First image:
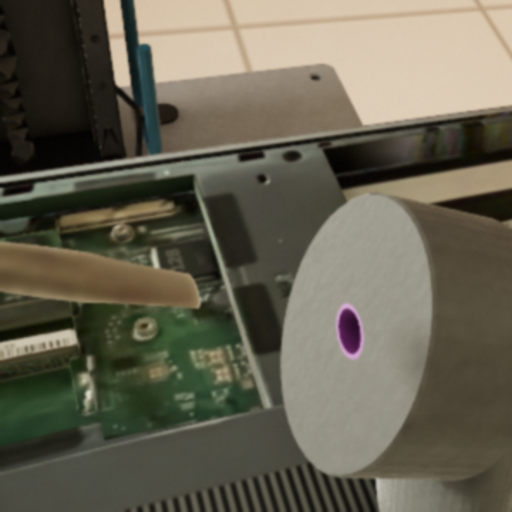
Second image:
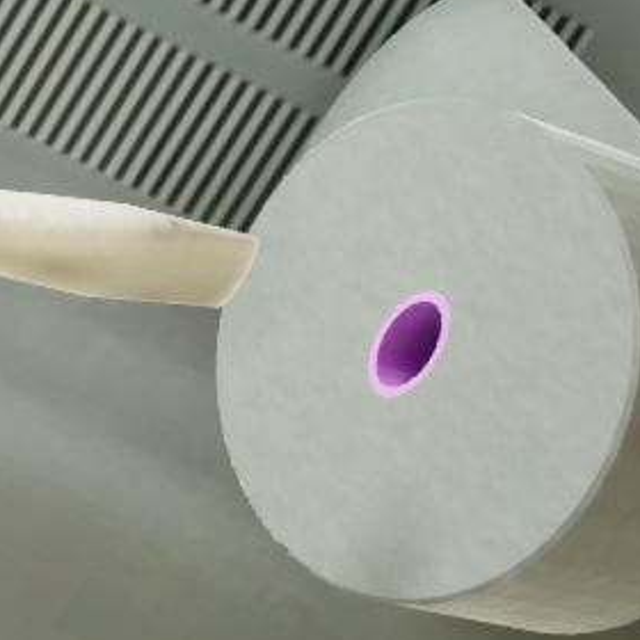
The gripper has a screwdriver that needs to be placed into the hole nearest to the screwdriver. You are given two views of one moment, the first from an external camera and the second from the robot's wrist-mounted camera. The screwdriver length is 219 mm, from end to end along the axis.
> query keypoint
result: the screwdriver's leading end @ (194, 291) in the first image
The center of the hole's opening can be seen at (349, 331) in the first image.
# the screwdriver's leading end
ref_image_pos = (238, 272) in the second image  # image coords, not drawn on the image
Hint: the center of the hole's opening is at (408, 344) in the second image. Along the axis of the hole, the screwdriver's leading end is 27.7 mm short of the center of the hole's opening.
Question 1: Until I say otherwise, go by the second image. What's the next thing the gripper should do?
Tilt the screwdriver's rear end 5.0° toward the top of the picture, pivoting on its leading end. Shift the screwdriver 0.0022 m toward the bottom of the picture and 0.0026 m to the far side. Then guide it straight in.
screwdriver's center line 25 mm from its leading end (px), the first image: (27, 270)
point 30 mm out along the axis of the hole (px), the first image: (179, 309)
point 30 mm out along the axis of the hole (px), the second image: (193, 284)
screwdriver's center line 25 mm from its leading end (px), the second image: (32, 241)
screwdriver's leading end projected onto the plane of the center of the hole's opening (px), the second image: (435, 328)
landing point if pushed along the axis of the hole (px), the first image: (348, 312)
